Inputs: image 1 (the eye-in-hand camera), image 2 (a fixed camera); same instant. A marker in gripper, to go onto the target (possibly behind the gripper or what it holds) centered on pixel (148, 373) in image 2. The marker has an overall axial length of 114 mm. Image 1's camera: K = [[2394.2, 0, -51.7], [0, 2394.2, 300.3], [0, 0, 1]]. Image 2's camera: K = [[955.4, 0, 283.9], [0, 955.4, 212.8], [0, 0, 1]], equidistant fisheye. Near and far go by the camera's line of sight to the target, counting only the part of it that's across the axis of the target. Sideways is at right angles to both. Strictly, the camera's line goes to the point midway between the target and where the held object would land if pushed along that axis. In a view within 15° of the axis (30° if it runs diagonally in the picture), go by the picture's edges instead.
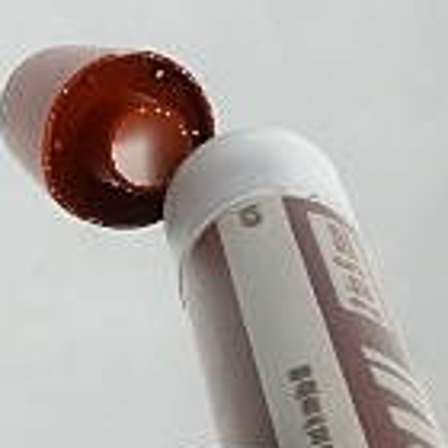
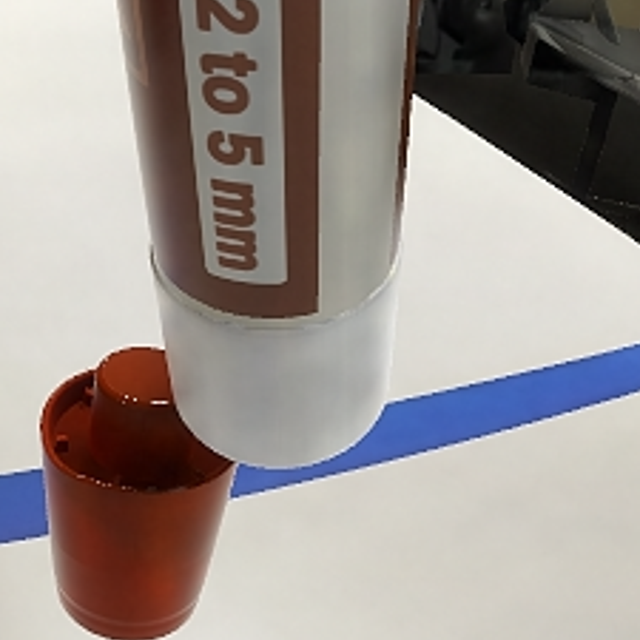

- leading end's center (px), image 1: (252, 209)
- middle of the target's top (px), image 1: (149, 148)
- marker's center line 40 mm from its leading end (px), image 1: (311, 394)
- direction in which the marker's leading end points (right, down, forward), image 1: [-0.01, -0.42, 0.91]
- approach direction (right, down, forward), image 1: [-0.26, -0.20, 0.94]
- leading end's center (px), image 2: (280, 379)
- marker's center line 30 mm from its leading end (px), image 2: (270, 72)
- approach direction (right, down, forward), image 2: [-0.16, 0.89, 0.43]
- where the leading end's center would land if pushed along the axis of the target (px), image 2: (273, 412)
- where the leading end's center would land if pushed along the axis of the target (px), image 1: (239, 204)
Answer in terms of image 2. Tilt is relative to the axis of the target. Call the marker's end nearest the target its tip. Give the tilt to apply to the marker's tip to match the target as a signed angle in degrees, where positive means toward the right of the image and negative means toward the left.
-9.4°
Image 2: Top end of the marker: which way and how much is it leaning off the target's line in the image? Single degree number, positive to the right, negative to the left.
-9.4°
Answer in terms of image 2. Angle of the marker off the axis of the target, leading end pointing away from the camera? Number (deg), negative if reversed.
16.9
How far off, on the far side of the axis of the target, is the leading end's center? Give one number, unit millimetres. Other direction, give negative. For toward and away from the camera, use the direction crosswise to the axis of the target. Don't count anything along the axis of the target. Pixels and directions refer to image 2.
-3
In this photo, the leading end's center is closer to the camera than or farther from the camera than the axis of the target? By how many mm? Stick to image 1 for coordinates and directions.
farther, 11 mm
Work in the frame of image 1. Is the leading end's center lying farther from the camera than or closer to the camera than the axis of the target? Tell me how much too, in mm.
farther, 11 mm
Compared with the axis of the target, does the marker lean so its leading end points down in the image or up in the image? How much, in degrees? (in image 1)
up, 17.6°
